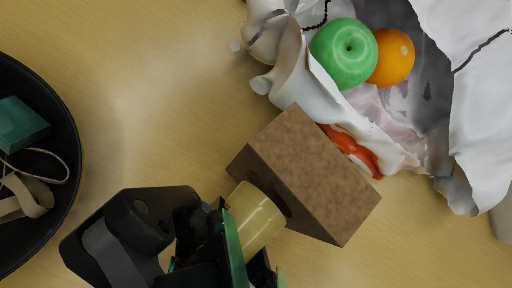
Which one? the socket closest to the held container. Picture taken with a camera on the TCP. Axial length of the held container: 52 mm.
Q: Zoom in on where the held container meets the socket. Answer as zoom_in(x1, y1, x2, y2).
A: zoom_in(220, 150, 320, 250)
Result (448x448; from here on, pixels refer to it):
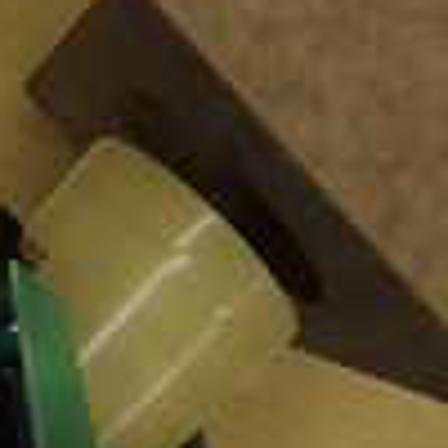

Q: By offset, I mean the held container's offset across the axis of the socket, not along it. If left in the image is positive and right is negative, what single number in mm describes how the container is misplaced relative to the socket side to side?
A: -2.6 mm

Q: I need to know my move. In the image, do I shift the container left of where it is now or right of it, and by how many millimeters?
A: Left of it, 2.6 mm

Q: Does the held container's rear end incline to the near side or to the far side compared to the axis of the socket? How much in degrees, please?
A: 3° to the near side

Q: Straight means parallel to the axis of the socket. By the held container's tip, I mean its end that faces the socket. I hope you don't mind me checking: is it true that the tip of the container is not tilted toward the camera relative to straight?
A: Yes

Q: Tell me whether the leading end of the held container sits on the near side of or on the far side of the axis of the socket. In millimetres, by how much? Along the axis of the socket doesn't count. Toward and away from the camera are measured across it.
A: Hard to tell from this view: probably between 9.0 mm to the near side and 8.0 mm to the far side. A closer look or another angle would help.

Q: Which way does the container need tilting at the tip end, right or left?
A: Right

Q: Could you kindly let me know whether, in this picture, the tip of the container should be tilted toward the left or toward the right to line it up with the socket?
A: The tip should be tilted toward the right.
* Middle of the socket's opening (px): (212, 194)
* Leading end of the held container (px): (193, 235)
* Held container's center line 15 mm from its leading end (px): (131, 302)
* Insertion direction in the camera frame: [0.71, -0.63, 0.30]
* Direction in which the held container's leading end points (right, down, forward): [0.68, -0.64, 0.35]
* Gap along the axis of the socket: 8.0 mm
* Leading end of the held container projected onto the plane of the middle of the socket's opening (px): (226, 202)
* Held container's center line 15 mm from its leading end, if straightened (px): (128, 301)
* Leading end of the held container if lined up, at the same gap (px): (179, 227)
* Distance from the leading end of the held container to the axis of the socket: 4.6 mm
